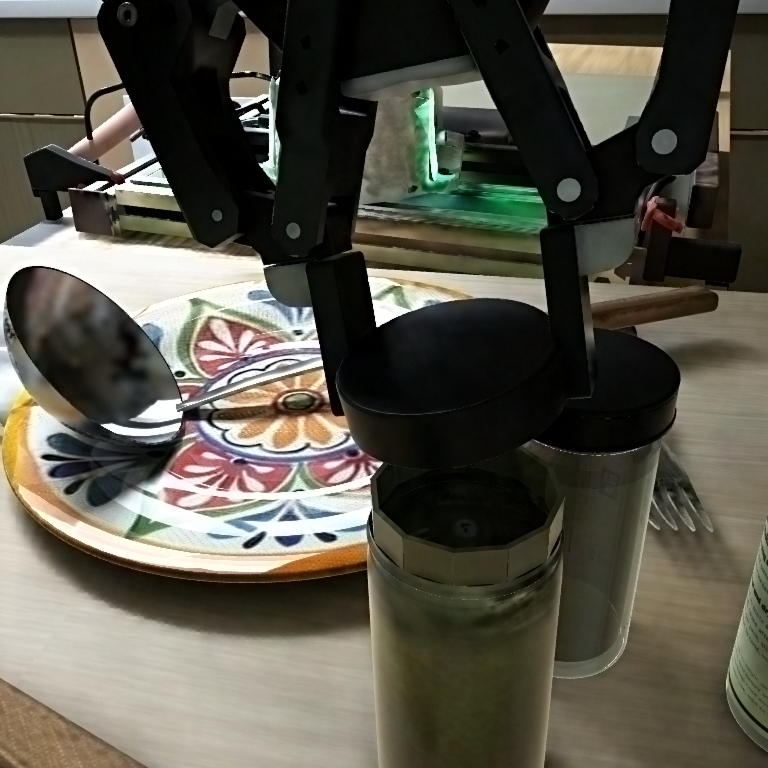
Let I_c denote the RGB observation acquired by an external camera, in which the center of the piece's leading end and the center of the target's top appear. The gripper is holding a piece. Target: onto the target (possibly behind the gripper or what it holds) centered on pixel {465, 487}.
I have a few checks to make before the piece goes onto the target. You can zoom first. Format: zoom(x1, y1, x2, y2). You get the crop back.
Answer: zoom(330, 270, 730, 670)
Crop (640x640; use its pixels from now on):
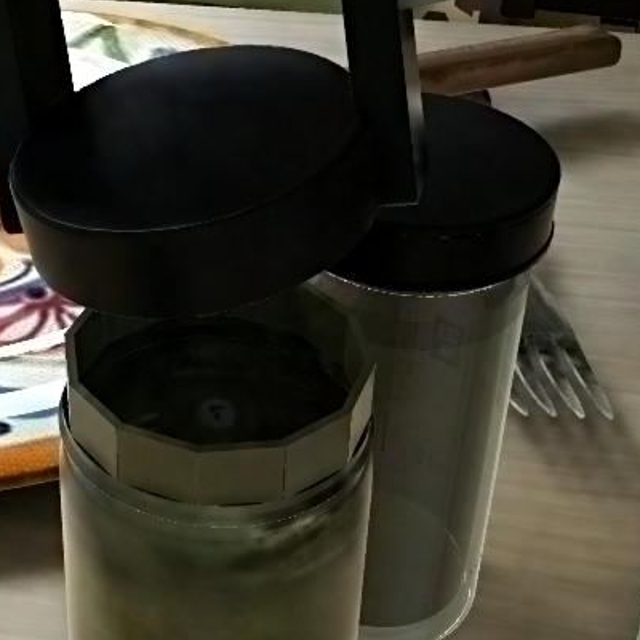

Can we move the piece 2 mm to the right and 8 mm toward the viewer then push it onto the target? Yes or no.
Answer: No. Tilt the piece's tail end 12° to the right, pivoting on its lower end. Then make that move, and slide it straight on.

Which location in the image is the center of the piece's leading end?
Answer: [202, 208]

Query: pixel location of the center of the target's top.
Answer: [216, 348]

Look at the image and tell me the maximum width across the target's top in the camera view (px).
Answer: 308

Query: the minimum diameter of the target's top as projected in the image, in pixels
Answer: 188

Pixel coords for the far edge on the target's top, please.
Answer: [217, 261]

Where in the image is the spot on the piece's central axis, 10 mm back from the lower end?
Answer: [188, 148]

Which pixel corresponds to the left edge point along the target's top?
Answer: [62, 343]

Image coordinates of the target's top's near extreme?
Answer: [215, 453]

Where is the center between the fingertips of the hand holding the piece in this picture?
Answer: [218, 218]

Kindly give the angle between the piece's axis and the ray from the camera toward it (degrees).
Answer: 58

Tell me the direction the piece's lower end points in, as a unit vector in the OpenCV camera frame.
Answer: [0.24, 0.84, 0.49]

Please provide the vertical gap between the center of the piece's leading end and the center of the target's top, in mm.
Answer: 19

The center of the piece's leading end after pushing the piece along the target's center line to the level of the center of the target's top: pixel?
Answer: [201, 316]

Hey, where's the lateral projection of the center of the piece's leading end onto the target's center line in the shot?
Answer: [219, 237]
